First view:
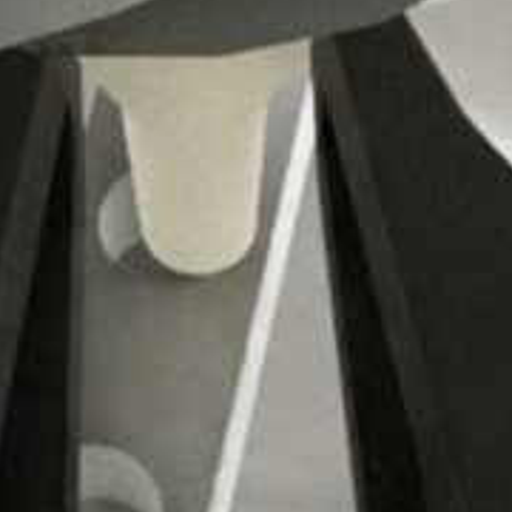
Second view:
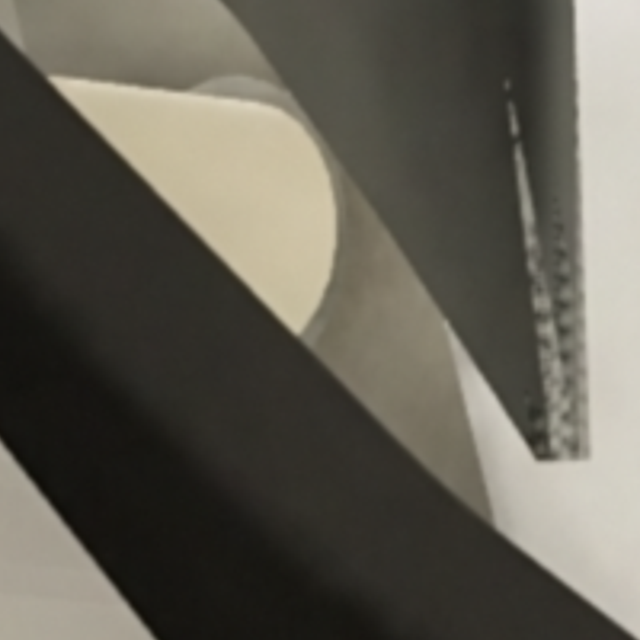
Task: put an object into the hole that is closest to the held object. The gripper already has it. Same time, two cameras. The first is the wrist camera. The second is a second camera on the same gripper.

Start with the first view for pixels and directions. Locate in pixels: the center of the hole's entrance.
[167, 221]
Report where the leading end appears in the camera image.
[198, 225]
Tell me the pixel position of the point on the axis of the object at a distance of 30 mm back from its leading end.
[192, 53]
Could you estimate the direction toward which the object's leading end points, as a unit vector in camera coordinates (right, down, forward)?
[0.03, 0.53, 0.85]
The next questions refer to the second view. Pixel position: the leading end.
[247, 231]
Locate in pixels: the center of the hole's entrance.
[233, 231]
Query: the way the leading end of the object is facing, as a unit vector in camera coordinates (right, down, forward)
[0.77, 0.03, 0.63]
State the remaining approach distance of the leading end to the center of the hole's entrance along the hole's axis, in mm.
3.0 mm
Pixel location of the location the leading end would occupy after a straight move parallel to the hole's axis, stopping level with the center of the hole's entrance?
[292, 229]
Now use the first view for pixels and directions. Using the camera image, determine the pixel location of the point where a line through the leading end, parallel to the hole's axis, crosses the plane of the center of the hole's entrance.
[198, 238]
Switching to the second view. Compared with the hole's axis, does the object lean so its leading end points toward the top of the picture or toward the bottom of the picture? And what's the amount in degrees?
Down, 2.8 degrees
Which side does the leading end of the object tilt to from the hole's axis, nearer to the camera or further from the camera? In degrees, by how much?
Nearer, 3.1 degrees
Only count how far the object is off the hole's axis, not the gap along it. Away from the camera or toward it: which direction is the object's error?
Toward the camera.
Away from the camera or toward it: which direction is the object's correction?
Away from the camera.
